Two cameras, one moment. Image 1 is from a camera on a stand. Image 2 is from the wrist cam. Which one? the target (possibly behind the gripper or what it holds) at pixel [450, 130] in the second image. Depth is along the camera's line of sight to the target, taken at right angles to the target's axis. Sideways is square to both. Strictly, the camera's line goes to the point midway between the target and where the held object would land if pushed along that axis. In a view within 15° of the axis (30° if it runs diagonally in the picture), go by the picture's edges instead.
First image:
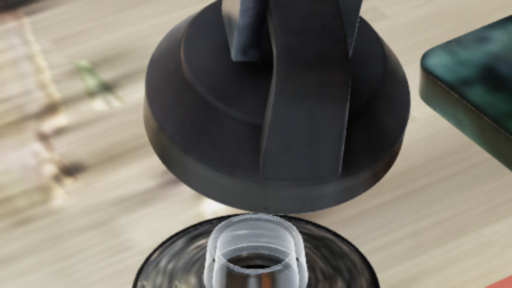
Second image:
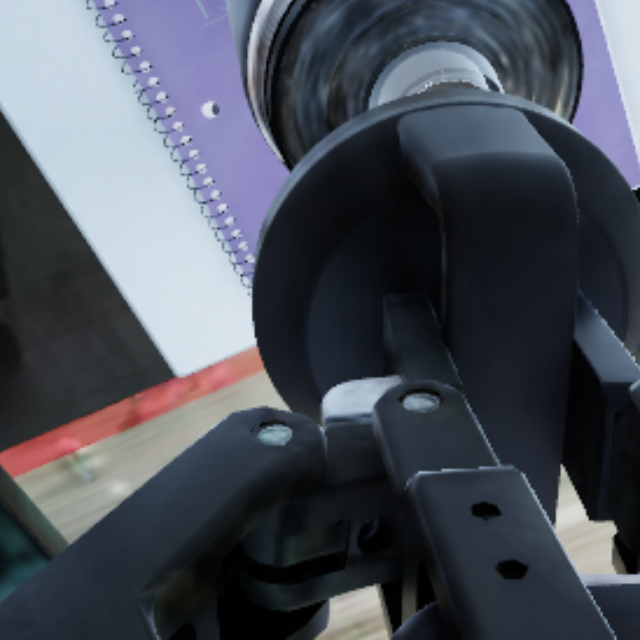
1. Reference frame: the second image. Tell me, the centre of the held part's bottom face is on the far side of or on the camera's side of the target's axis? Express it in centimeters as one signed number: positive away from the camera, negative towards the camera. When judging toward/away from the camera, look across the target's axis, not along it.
1.10
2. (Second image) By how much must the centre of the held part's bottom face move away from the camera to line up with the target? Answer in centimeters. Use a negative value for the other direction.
-1.10
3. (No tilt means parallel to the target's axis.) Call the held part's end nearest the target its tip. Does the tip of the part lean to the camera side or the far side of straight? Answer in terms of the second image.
It leans to the far side, by 11°.
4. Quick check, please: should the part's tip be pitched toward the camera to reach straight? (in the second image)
Yes
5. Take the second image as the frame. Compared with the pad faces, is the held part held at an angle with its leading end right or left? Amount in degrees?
left, 1°
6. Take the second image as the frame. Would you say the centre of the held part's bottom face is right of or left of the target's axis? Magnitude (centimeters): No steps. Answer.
left, 1.54 cm
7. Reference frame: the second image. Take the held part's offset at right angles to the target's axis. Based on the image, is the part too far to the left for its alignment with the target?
Yes
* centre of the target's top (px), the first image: [255, 242]
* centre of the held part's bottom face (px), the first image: [274, 116]
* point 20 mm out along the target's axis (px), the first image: [254, 189]
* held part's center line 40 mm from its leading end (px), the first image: [288, 14]
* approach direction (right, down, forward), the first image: [0.01, 0.80, 0.60]
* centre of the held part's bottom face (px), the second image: [443, 277]
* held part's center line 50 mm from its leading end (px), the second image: [500, 398]
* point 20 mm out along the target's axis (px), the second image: [474, 170]
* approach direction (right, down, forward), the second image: [-0.12, -0.52, 0.85]
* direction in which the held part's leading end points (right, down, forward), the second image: [-0.05, -0.36, 0.93]
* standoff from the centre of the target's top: 3.28 cm
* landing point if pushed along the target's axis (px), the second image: [408, 201]
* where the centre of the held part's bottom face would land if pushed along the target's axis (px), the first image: [274, 203]
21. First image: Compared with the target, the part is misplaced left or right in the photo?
Right
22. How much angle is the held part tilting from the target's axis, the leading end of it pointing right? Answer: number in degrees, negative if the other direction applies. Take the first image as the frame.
-6
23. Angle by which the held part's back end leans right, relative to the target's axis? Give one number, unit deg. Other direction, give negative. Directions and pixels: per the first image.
6
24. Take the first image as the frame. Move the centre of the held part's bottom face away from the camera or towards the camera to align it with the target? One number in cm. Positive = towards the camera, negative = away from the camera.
1.81
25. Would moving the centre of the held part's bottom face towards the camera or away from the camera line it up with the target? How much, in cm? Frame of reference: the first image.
towards, 1.81 cm
